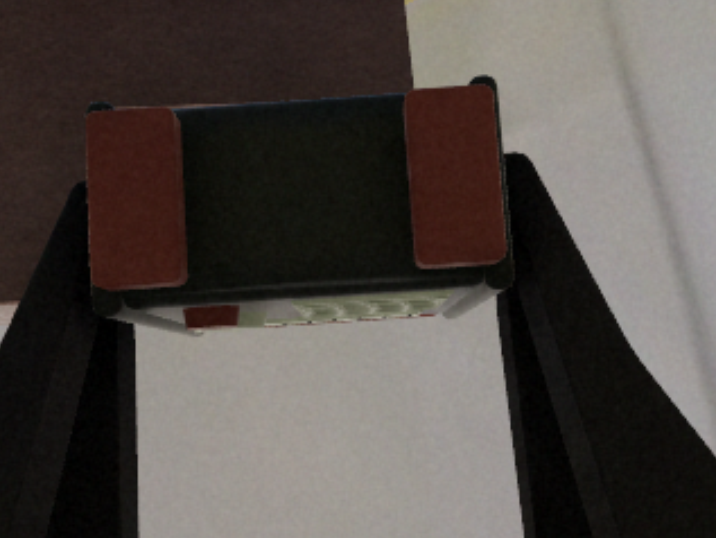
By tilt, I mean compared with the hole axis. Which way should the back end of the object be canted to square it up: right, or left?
It should be canted right.
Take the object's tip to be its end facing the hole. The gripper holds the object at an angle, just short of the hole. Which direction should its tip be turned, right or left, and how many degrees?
Left, 11 degrees
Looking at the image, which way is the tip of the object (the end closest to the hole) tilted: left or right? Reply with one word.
right
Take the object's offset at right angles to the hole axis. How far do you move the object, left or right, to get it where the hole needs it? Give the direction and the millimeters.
16.7 mm left
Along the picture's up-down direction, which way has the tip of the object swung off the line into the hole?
Upward
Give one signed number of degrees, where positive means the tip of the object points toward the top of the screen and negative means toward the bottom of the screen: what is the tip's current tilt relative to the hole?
2
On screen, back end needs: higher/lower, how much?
Higher, 2°
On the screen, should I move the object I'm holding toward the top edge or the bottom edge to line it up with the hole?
top
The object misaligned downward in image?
Yes
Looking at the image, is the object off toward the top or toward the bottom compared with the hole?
It's off toward the bottom of the image.
